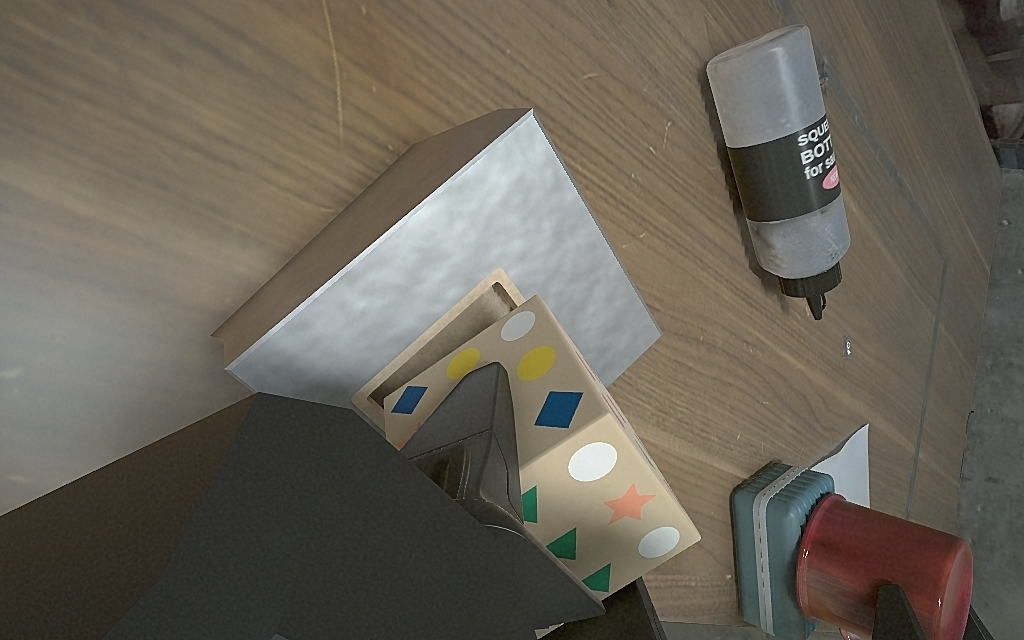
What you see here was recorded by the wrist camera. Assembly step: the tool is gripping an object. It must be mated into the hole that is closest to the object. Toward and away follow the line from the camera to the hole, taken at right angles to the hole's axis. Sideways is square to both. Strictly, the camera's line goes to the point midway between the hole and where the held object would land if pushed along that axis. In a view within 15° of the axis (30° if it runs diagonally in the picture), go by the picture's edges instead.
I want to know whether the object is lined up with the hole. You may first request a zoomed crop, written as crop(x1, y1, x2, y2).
crop(350, 150, 840, 640)
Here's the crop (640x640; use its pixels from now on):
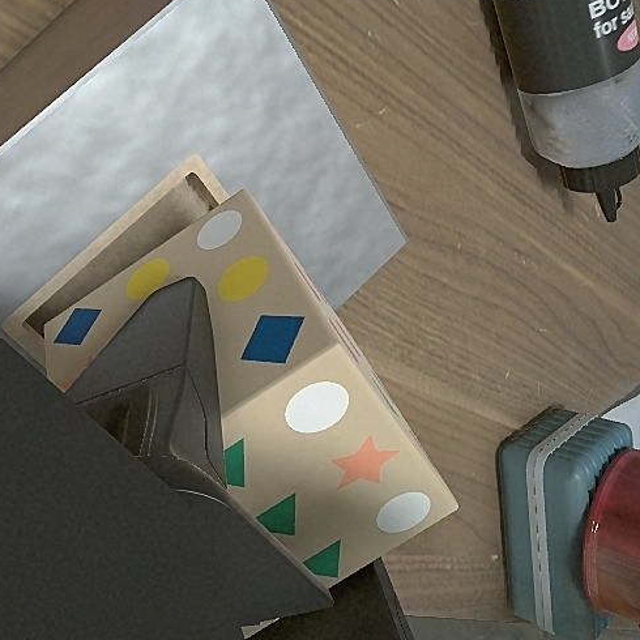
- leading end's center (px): [206, 329]
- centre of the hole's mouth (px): [171, 316]
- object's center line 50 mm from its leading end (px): [266, 489]
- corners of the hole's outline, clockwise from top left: [19, 324], [193, 169], [297, 309], [152, 447]
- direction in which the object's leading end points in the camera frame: [-0.23, -0.48, 0.84]
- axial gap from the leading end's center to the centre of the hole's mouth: 21 mm
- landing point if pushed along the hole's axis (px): [173, 296]
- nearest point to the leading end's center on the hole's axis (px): [204, 351]
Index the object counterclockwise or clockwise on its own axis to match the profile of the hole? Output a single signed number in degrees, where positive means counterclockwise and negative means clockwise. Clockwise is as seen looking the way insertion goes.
0
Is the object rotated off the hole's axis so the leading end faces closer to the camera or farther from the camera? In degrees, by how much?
0°
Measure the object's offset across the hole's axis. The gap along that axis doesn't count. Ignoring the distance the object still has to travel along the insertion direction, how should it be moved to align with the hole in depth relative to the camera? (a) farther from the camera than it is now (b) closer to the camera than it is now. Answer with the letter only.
a
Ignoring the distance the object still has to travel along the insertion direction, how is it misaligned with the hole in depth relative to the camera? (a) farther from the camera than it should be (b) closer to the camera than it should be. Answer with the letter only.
b
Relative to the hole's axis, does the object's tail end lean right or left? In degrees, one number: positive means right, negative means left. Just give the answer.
-15
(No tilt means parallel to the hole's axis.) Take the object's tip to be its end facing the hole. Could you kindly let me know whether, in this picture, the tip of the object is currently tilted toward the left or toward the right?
The tip is tilted toward the right.
